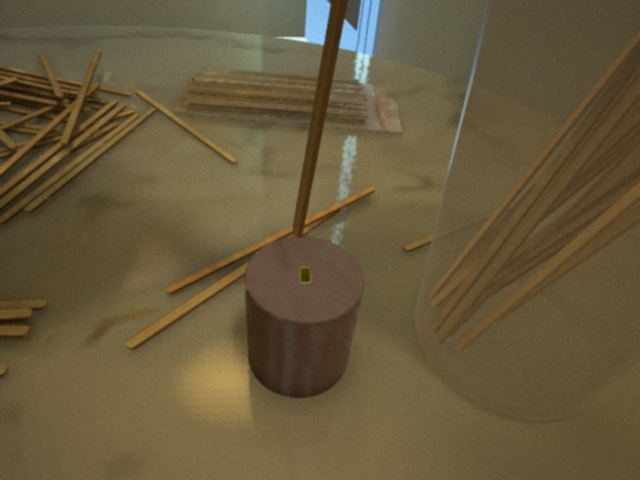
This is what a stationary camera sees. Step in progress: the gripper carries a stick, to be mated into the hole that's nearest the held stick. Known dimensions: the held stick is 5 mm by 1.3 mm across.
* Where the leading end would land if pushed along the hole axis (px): [294, 274]
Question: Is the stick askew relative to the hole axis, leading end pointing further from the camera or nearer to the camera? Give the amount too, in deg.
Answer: 1° nearer
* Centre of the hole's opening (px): [305, 274]
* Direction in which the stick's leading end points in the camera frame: [-0.17, 0.75, 0.64]
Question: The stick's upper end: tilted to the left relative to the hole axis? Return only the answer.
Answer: No
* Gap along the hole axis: 17 mm
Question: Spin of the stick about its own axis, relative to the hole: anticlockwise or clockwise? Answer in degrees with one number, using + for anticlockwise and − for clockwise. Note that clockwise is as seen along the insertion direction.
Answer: 21
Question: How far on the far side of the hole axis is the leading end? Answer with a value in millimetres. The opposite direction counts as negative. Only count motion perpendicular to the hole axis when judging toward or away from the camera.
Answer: 0
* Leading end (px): [296, 235]
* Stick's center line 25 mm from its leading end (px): [309, 166]
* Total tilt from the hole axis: 5°
